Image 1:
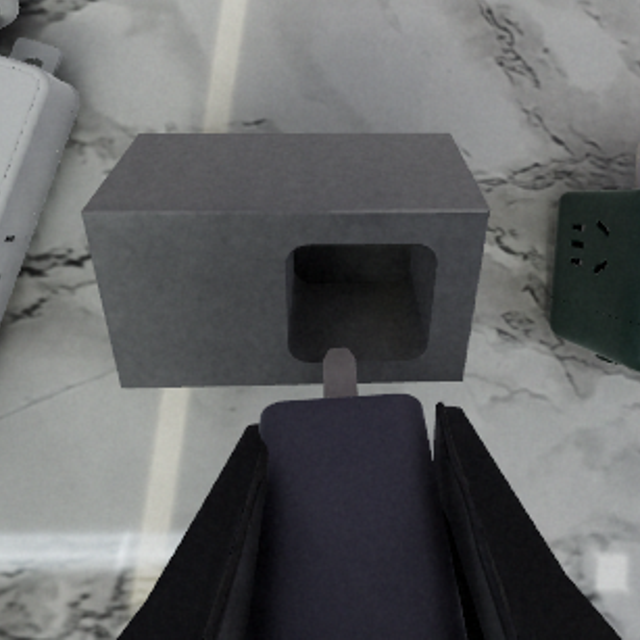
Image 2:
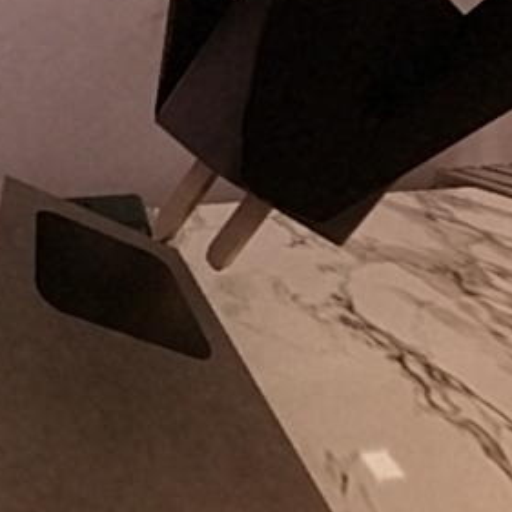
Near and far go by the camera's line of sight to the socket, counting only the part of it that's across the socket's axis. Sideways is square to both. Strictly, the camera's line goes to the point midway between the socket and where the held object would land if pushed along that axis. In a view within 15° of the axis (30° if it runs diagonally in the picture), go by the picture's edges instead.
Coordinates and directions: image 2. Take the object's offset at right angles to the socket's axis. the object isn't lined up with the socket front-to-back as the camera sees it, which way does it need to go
back, away from the camera
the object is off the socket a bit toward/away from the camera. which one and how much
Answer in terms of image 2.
toward, 0.9 mm
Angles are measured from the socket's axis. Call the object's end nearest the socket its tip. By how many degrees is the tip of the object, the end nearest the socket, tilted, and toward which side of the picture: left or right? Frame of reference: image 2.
3° to the left
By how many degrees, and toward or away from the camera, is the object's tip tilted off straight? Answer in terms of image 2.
2 degrees, toward the camera.
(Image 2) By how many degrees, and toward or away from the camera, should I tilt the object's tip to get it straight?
2 degrees, away from the camera.
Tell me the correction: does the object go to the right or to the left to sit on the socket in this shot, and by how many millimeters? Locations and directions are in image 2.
To the left, 8.0 millimeters
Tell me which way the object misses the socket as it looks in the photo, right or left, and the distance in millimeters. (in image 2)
Right, 8.0 millimeters
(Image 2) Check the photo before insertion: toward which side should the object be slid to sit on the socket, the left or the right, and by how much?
The left, 8.0 mm
